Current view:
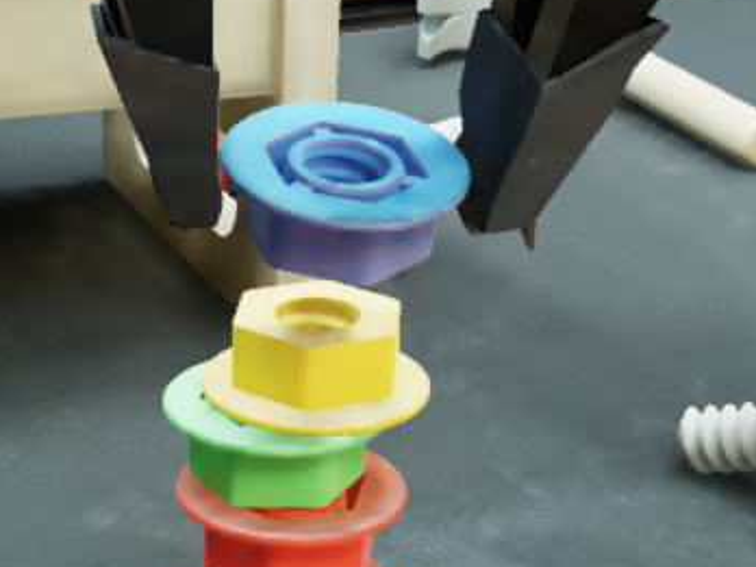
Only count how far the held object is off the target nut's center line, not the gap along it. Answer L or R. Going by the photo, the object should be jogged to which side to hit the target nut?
L
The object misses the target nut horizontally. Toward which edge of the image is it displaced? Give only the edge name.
right
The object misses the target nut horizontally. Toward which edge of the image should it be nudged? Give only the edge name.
left
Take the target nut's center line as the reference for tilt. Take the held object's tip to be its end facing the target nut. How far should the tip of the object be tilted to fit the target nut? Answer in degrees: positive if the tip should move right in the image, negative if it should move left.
+5°
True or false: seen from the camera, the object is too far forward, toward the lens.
True
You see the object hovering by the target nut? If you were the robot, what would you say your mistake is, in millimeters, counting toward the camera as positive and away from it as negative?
+9.4 mm
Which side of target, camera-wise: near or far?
Near.
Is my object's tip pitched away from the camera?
Yes.
